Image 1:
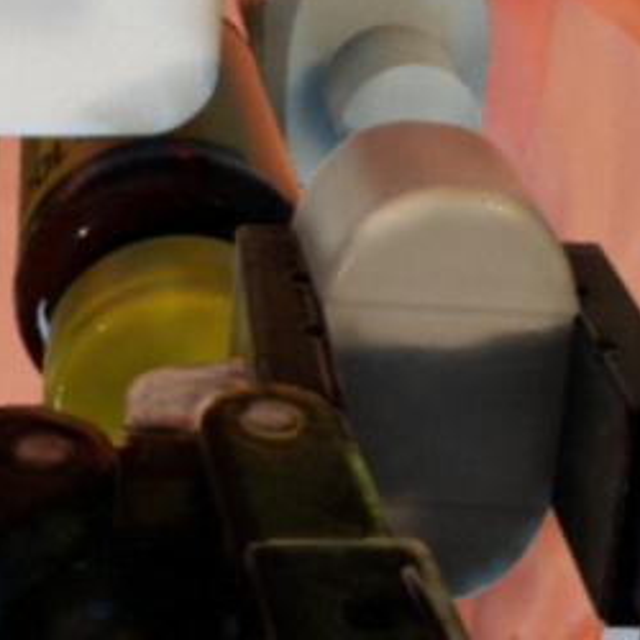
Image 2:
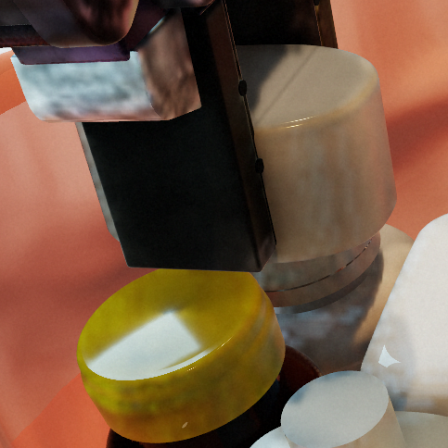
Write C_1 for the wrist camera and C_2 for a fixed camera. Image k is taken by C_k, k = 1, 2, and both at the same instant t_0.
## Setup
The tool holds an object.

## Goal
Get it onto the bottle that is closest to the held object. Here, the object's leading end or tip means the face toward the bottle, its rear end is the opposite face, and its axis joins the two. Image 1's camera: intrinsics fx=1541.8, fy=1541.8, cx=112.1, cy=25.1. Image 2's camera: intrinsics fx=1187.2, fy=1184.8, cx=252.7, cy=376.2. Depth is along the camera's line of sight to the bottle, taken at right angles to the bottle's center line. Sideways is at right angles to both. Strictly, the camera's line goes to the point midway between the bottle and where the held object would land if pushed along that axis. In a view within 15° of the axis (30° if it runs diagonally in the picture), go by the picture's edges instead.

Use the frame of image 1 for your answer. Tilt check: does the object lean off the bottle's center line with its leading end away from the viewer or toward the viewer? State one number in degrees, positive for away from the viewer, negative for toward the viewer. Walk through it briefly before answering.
Leading end at x=402, y=314
20 mm back along its center line: x=436, y=405
If it were straight, that would be at x=445, y=425
The difference has a component of 21.0 px toward the viewer
At about 8.37 px/mm, that's 21.0 / 8.37 = 2.5 mm
Its rear end leans asin(2.5 / 20) = 7° that way, so its leading end points away from the viewer
So: 7

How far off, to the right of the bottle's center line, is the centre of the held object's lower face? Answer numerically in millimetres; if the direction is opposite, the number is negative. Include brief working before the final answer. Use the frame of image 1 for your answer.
Leading end at x=402, y=314, bottle at x=409, y=128
Gap along the axis ≈ 34.3 mm
Pushed straight on, it lands at x=347, y=171
Its miss has a component of 74.8 px to the left
Scale that way ≈ 7.72 px/mm
Offset = 74.8 / 7.72 = 9.7 mm
So: -9.7

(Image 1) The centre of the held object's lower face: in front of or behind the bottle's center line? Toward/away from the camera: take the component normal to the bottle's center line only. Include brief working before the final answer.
Image 1: leading end at x=402, y=314, bottle at x=409, y=128
Image 2: leading end at x=247, y=209, bottle at x=333, y=408
Let g be the gap along the axis, d the offset away from image 1's camera, and s the offset to the right in image 1
s ≈ -9.7 mm
In image 1 it looks 18.1 mm out along the axis: 0.48 g + 0.88 d + 0.04 s = 18.1
In image 2 it looks 32.6 mm out along the axis: 0.77 g + 0.07 d - 0.64 s = 32.6
Solving: g = 34.1 mm, d = 2.4 mm
So: Behind

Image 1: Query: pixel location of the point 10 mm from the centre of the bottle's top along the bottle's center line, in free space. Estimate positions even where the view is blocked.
x=427, y=163

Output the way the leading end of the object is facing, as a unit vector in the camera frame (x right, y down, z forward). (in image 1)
[0.02, -0.26, 0.96]

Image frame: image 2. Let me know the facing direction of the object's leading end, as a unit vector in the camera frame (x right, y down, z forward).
[0.20, 0.76, 0.62]

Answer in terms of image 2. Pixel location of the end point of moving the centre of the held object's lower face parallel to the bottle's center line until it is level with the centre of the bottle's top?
x=313, y=376
